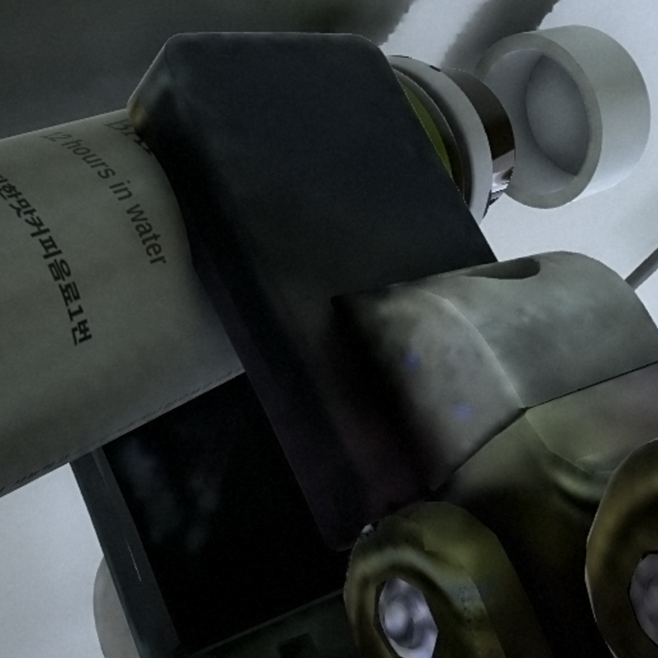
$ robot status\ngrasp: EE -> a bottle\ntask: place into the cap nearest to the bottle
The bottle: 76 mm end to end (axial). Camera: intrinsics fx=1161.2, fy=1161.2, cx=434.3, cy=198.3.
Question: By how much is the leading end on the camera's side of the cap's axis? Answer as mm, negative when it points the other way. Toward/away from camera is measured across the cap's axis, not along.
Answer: 3.1
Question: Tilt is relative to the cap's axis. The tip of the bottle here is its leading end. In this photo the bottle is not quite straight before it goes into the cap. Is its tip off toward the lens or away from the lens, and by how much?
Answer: Away from the lens, 8°
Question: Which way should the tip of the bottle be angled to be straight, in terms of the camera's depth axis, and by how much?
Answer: Toward the camera, 8°
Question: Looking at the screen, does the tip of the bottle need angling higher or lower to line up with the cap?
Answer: Lower
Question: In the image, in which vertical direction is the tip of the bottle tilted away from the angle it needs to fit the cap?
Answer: Up
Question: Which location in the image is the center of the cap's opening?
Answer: (531, 122)
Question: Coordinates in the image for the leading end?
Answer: (454, 140)
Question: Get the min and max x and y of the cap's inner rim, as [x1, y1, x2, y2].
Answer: [478, 49, 588, 193]
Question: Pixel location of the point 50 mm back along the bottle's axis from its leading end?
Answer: (79, 281)
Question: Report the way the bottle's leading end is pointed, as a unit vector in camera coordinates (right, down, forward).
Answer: [0.59, -0.26, 0.77]
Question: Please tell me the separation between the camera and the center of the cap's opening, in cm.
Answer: 14.2 cm
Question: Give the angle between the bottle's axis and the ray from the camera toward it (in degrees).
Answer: 38°
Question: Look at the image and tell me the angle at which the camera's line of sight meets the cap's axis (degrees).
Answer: 43°
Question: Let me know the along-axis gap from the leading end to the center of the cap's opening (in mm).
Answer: 16.2 mm
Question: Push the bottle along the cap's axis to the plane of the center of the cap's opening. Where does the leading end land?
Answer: (549, 115)
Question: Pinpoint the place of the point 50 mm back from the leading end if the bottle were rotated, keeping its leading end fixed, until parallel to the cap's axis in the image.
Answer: (24, 256)
